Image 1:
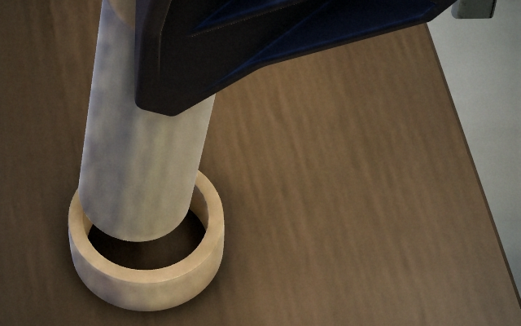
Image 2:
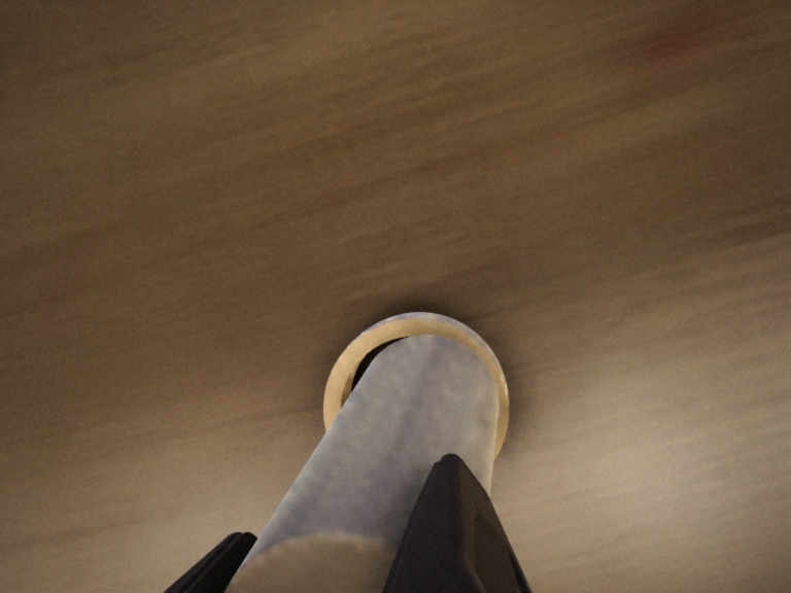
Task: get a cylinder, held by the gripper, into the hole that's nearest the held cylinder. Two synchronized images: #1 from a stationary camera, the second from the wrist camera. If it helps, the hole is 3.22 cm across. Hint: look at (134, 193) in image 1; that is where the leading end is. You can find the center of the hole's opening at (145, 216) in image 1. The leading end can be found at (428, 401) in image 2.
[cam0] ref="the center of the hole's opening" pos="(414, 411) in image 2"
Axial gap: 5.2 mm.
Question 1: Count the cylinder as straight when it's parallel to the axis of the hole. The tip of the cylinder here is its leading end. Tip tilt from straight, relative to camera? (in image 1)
4° away from the camera.
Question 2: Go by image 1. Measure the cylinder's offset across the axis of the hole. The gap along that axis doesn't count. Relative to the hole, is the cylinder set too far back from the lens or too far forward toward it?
Too far back from the lens, 3.8 mm.
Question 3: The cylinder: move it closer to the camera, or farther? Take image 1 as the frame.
Closer
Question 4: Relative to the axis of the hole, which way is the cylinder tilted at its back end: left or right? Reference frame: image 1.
Right
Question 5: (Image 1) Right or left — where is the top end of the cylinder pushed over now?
It is pushed over to the right.
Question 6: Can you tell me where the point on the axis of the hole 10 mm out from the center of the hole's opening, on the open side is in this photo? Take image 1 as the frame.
(144, 194)
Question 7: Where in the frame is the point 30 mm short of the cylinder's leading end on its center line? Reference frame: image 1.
(146, 131)
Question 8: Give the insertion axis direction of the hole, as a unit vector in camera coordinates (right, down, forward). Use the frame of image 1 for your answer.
[-0.02, 0.58, 0.82]
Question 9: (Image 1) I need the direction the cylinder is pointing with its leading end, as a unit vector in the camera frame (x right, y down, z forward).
[-0.15, 0.52, 0.84]
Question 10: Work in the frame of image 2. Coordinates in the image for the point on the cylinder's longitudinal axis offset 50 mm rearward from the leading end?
(395, 504)
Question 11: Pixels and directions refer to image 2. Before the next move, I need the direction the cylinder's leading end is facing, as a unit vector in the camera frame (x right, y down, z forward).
[0.14, -0.20, 0.97]
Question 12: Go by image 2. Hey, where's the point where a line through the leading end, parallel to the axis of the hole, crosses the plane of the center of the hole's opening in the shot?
(430, 396)
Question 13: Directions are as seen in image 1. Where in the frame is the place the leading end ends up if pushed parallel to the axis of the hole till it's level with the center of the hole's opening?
(135, 204)
